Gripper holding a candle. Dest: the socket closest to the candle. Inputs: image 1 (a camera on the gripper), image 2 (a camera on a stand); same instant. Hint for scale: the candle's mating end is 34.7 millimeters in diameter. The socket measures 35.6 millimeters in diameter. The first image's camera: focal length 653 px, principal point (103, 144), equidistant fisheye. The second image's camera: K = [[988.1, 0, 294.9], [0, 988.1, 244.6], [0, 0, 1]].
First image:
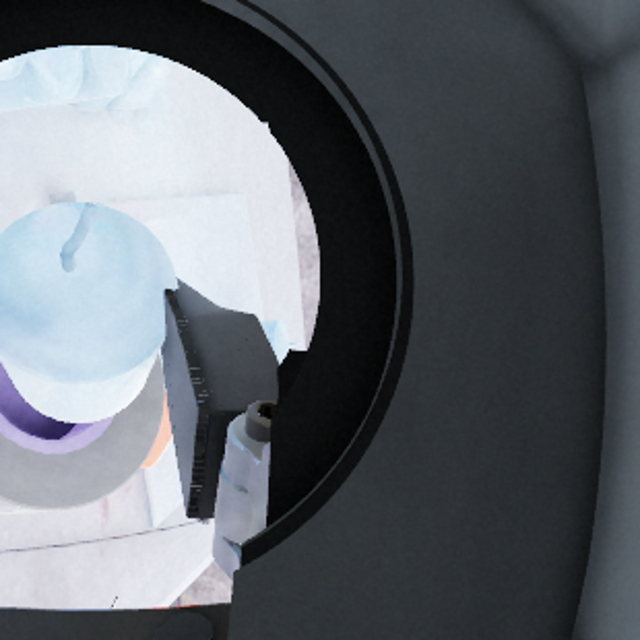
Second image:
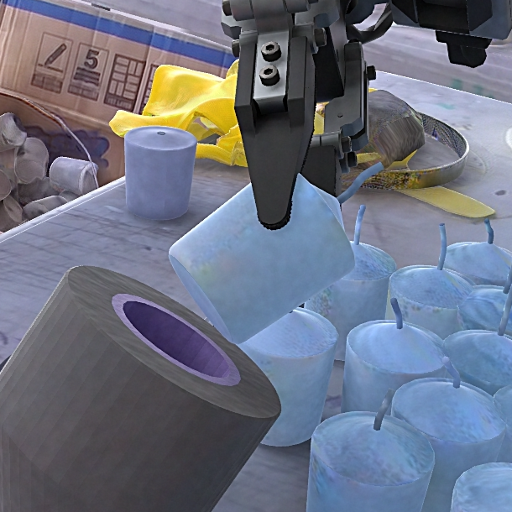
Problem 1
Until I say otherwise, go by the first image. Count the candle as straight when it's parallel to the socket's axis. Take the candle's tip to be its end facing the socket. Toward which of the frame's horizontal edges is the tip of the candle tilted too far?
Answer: Toward the bottom edge
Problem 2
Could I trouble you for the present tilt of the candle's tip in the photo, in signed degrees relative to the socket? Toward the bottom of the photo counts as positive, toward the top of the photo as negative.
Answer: +17.8°
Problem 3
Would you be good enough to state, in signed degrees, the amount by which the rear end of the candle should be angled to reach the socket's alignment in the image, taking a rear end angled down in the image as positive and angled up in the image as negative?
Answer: +17.8°
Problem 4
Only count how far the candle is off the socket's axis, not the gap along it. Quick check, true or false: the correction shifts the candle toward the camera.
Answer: True
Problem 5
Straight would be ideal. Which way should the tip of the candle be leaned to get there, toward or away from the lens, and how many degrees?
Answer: Toward the lens, 22.3°
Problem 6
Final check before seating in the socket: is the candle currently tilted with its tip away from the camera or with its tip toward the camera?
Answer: It is tilted with its tip 22.3° away from the camera.
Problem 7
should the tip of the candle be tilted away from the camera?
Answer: no
